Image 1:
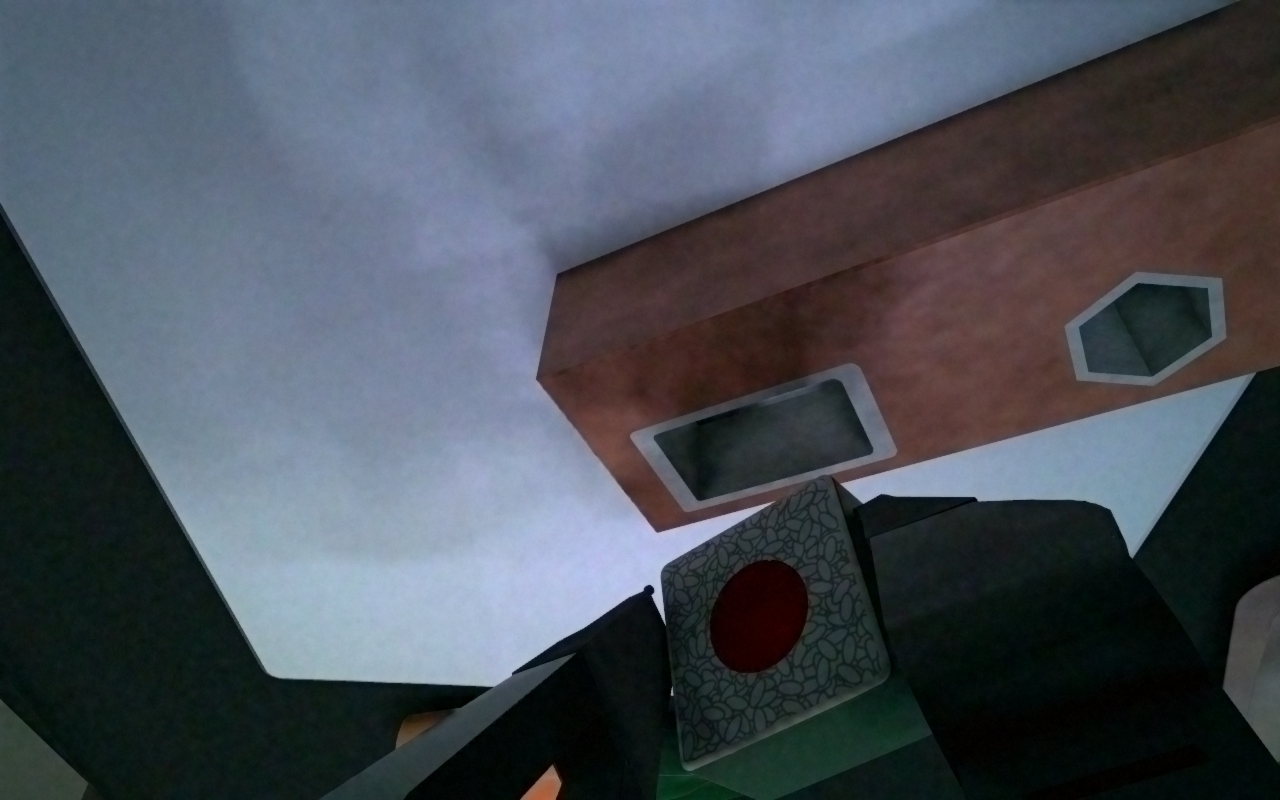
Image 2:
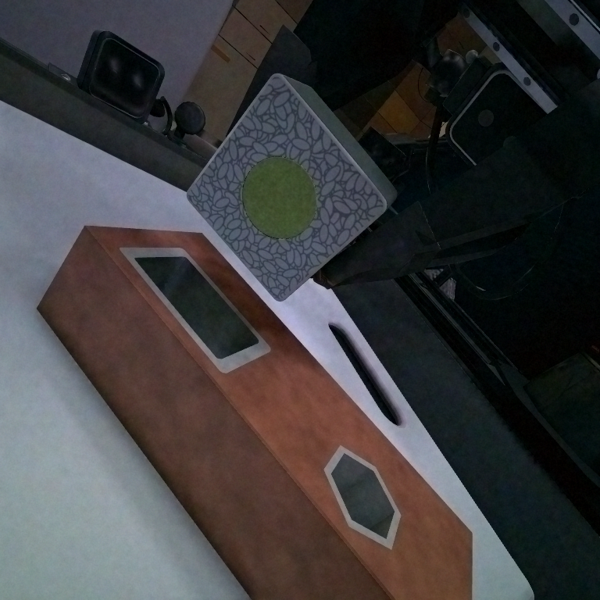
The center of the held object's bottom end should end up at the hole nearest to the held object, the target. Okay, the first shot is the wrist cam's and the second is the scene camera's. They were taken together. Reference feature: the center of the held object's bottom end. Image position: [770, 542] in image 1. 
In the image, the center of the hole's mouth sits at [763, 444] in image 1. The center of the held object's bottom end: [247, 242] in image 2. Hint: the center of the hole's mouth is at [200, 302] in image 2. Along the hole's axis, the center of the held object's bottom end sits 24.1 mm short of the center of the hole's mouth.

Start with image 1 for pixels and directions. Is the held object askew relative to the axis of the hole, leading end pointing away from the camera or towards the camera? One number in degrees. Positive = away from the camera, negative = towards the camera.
-2
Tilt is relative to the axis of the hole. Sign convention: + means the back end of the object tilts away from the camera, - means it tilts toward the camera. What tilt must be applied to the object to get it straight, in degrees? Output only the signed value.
-2
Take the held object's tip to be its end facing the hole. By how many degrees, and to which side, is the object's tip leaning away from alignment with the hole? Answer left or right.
9 degrees, left
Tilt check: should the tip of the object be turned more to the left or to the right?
right
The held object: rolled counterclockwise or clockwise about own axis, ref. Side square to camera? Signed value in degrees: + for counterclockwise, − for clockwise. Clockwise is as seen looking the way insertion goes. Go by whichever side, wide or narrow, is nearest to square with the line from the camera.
25
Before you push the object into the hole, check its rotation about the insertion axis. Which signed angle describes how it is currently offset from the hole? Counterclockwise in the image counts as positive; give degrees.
+13°
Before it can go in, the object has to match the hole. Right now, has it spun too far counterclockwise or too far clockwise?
counterclockwise
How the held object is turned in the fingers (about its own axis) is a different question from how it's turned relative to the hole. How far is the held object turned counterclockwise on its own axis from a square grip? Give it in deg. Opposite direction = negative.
11
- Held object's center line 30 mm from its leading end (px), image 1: [812, 700]
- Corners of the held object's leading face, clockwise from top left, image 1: [656, 566], [827, 468], [885, 518], [721, 605]
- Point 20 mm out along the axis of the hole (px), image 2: [239, 253]
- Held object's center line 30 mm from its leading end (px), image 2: [325, 164]
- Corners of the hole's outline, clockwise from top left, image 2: [132, 257], [185, 256], [260, 342], [218, 360]
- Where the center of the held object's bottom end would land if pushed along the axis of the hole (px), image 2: [200, 302]
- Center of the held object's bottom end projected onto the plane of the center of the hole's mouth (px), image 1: [763, 444]
